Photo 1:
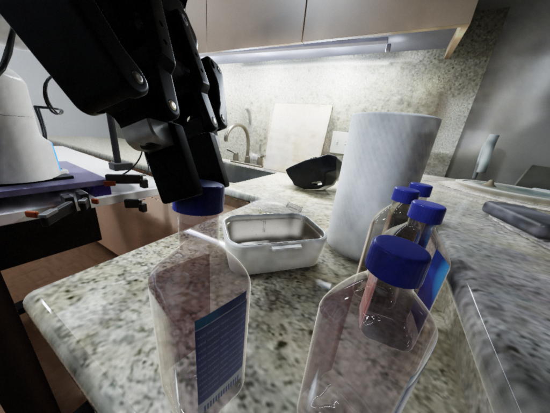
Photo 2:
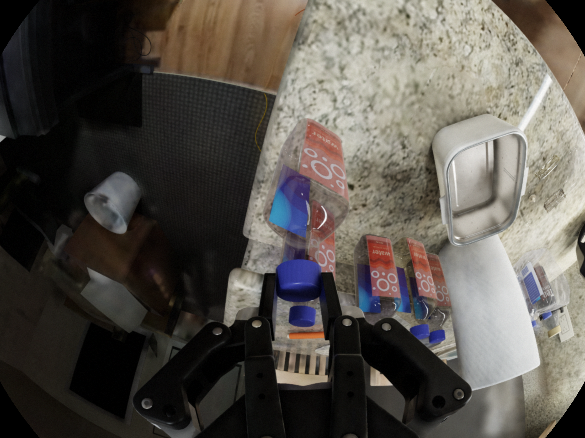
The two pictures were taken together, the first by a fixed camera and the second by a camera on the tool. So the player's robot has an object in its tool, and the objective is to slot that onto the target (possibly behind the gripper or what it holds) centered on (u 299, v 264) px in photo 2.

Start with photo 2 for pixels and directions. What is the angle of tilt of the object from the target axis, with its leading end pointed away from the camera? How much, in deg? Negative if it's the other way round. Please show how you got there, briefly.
If it were straight, the object would be seen about 60° from end-on
It's seen about 61° from end-on
Its tail end leans 61 - 60 = 1° further from the camera, so its leading end points nearer to the camera
So: -1

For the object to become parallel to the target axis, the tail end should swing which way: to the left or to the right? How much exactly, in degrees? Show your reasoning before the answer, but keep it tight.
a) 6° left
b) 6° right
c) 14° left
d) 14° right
Leading end at (298, 271)
10 mm back along its center line: (298, 284)
If it were straight, that would be at (297, 284)
The difference has a component of 1.6 px to the right
At about 1.55 px/mm, that's 1.6 / 1.55 = 1.0 mm
Its tail end leans asin(1.0 / 10) = 6° that way, so its leading end points to the left
So: a
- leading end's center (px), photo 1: (198, 208)
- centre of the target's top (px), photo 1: (199, 216)
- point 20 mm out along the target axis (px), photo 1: (198, 186)
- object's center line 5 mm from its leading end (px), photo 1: (199, 200)
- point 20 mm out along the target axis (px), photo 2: (297, 290)
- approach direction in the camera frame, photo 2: [0.11, -0.72, 0.68]
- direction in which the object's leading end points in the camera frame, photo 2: [0.00, -0.74, 0.67]
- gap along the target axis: 5.7 mm
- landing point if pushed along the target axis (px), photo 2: (299, 264)
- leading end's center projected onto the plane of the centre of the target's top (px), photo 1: (199, 216)

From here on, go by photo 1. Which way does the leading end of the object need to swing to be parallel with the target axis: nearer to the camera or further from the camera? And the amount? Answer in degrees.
further, 4°

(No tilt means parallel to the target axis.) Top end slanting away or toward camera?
away
